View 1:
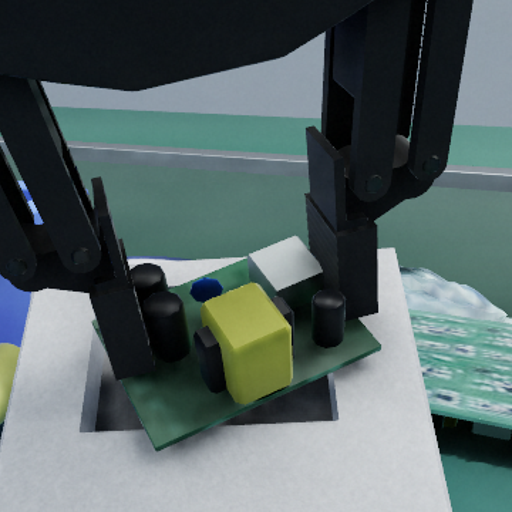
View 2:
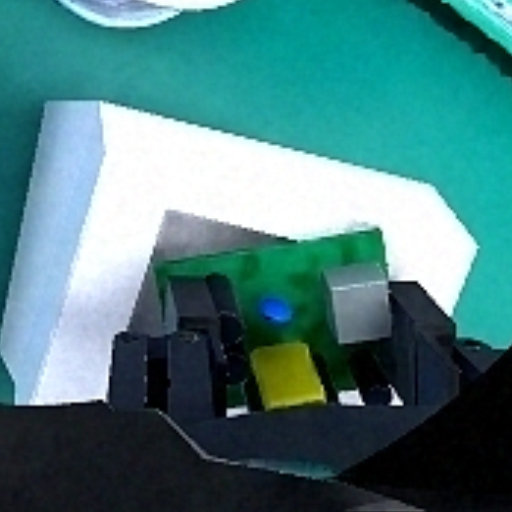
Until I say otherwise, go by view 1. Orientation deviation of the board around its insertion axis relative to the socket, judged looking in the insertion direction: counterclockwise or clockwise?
counterclockwise

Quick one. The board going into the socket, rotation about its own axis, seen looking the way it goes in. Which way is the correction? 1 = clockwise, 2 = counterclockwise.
1

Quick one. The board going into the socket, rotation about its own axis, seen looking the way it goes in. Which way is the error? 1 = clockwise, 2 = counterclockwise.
2

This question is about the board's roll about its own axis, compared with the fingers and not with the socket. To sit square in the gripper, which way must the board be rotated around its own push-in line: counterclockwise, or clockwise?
It must be rotated clockwise, by 11 degrees.

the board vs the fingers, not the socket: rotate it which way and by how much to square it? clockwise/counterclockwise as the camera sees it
clockwise, 11°

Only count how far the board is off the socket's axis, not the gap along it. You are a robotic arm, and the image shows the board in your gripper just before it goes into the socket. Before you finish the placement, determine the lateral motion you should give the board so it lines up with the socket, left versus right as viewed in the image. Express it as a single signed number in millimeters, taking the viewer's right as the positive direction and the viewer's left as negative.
-5.0 mm
